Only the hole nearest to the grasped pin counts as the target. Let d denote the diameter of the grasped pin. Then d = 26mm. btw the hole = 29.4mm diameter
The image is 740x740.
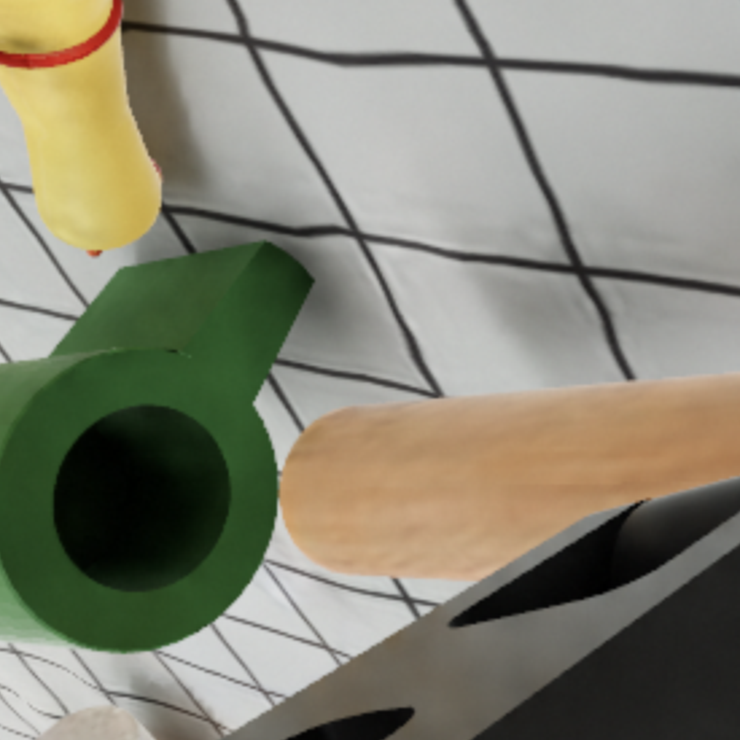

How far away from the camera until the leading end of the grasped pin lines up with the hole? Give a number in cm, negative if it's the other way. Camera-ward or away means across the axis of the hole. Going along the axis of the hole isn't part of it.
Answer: -1.7
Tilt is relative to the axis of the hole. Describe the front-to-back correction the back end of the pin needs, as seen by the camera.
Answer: Leaning away from the camera
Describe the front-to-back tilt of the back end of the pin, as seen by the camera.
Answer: Leaning toward the camera
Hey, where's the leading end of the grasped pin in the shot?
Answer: (355, 489)
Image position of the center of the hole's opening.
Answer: (145, 497)
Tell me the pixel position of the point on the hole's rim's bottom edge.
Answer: (140, 592)
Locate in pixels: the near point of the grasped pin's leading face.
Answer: (275, 490)
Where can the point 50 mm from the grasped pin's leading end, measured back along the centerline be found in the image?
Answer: (540, 485)
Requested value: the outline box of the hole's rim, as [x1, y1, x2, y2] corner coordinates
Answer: [53, 405, 230, 592]
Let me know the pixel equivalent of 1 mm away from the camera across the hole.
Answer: 6.0
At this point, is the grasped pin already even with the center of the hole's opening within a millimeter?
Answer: no
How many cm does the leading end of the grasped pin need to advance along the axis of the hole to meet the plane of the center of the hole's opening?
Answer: 3.1 cm
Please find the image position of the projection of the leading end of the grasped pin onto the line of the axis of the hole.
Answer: (253, 496)
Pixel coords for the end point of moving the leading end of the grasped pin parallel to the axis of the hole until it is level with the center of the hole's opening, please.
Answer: (245, 491)
